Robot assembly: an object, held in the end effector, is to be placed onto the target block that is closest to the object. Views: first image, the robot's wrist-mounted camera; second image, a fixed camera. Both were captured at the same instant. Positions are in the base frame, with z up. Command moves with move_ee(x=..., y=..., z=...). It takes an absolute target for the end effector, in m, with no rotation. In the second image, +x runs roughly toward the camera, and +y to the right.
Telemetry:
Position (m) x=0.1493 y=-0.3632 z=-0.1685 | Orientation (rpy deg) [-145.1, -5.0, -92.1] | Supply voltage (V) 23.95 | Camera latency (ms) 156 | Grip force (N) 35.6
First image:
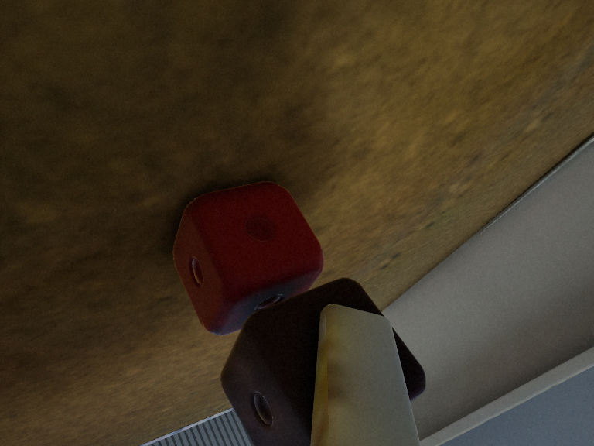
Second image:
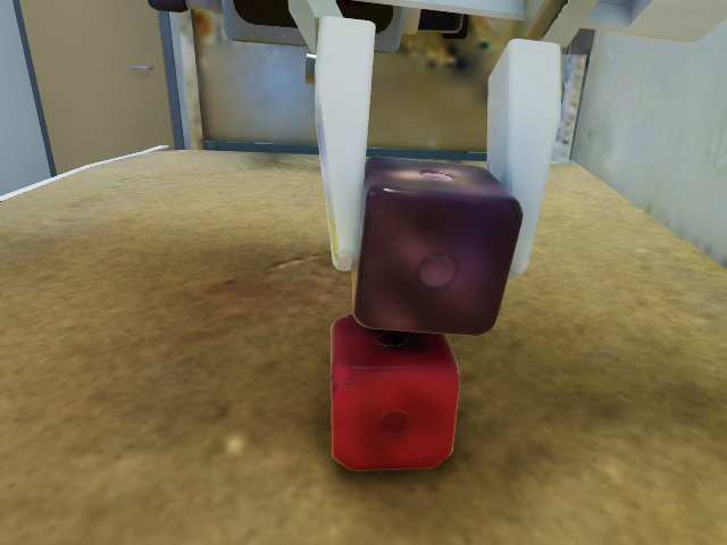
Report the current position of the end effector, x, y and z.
x=0.1493 y=-0.3632 z=-0.1685

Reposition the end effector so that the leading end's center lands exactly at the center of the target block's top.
move_ee(x=0.1523, y=-0.3701, z=-0.1777)
